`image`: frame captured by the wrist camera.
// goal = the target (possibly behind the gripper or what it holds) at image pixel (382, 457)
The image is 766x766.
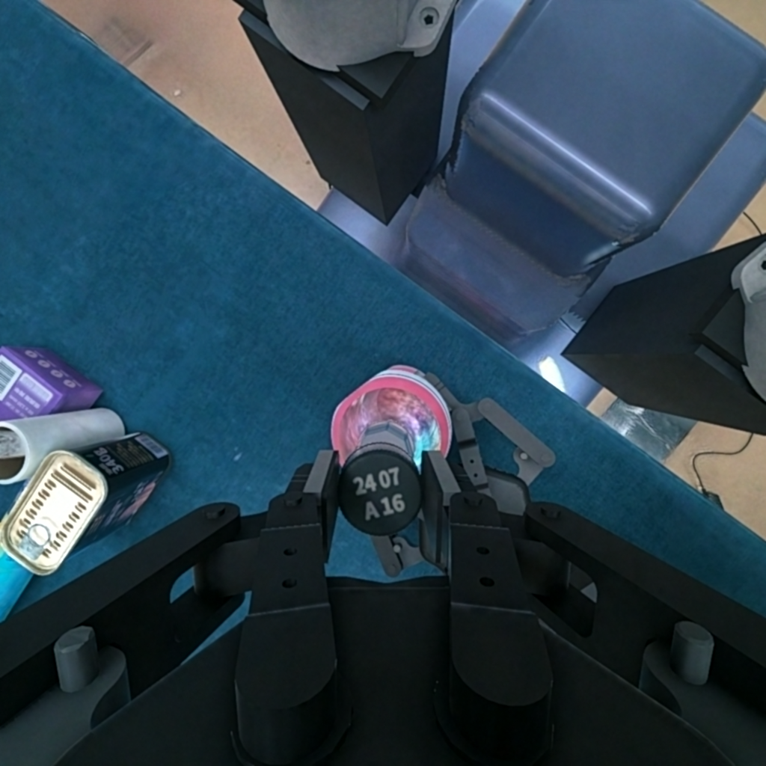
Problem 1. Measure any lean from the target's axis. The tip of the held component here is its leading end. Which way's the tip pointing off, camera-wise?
Away from the camera.
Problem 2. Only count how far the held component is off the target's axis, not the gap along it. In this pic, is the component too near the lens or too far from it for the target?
Too far
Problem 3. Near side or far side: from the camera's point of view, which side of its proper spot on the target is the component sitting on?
Far side
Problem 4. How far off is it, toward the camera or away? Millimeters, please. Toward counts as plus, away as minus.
-5 mm
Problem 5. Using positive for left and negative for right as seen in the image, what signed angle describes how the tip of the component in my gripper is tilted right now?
4°
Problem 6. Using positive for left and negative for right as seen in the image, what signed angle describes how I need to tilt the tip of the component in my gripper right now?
-4°
